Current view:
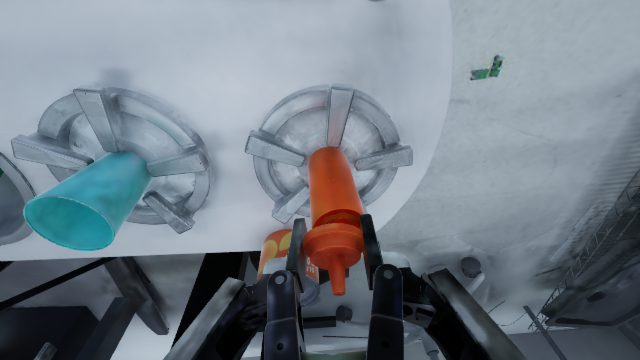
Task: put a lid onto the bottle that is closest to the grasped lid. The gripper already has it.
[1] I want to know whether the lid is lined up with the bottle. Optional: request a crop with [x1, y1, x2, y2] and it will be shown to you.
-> [260, 210, 390, 340]
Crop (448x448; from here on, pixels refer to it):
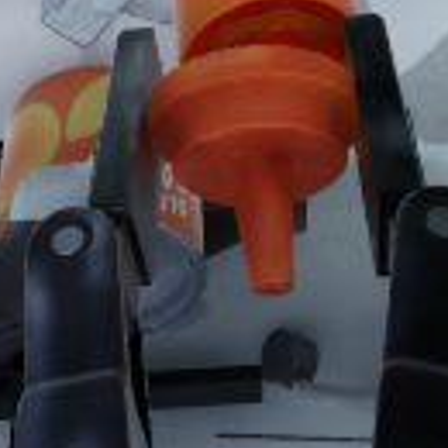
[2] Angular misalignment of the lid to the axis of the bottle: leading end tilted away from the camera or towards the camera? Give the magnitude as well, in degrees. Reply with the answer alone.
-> towards, 13 deg
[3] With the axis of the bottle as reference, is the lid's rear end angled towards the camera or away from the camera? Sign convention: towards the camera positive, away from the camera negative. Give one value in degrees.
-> -13
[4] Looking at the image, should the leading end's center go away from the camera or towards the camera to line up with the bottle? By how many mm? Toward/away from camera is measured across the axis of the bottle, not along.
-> away, 5.9 mm
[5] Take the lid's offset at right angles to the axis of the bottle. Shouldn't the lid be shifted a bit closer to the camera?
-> No
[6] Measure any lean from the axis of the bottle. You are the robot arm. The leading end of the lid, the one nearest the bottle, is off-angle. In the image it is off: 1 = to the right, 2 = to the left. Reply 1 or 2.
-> 1
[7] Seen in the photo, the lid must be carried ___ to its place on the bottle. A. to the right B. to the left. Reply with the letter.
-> A
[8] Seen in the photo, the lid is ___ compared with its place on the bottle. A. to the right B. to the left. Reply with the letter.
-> B
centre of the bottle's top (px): (278, 84)
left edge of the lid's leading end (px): (150, 110)
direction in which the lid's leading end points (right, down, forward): [-0.02, -0.74, 0.67]
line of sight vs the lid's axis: 61 deg
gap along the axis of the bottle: 8.7 mm
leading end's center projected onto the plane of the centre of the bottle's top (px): (249, 64)
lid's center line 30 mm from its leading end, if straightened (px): (276, 266)
